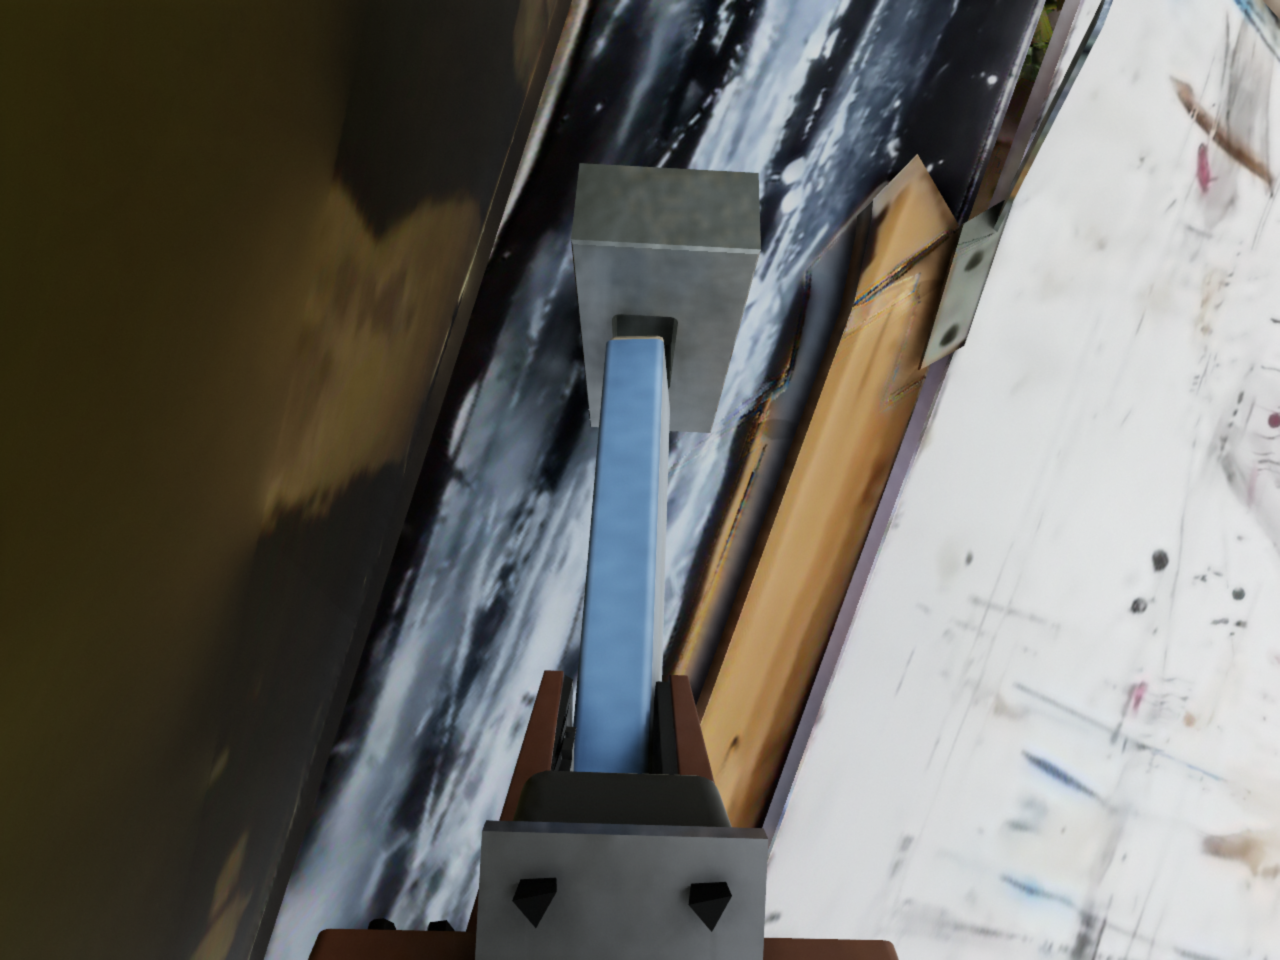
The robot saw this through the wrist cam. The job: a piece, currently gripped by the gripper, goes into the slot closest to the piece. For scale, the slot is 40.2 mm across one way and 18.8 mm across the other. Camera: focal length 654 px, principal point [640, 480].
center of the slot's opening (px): [643, 355]
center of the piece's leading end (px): [640, 365]
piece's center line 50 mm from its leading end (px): [632, 512]
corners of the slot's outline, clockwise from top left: [611, 313], [678, 317], [669, 390], [613, 387]
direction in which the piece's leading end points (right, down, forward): [0.05, -0.89, 0.45]
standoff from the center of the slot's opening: 2 mm
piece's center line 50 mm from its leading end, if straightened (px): [632, 517]
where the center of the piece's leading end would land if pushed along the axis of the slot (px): [641, 359]
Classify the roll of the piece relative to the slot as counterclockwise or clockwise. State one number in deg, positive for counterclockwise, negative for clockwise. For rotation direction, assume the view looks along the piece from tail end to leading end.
7
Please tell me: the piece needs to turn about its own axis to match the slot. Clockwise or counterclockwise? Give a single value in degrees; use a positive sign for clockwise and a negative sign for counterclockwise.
7
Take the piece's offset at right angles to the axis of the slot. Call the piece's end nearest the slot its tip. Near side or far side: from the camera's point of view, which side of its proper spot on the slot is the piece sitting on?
Far side
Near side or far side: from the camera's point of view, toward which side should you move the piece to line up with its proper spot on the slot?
Near side
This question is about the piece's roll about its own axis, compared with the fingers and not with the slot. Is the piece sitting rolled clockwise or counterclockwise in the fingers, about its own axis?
counterclockwise
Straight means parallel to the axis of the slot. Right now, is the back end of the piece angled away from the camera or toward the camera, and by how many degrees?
Toward the camera, 4 degrees
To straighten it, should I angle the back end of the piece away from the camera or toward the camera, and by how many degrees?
Away from the camera, 4 degrees
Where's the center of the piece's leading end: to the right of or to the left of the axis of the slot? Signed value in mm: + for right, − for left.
-1
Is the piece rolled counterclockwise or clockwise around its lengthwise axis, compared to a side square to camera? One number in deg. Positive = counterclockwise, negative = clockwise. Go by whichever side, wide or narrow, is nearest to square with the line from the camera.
7
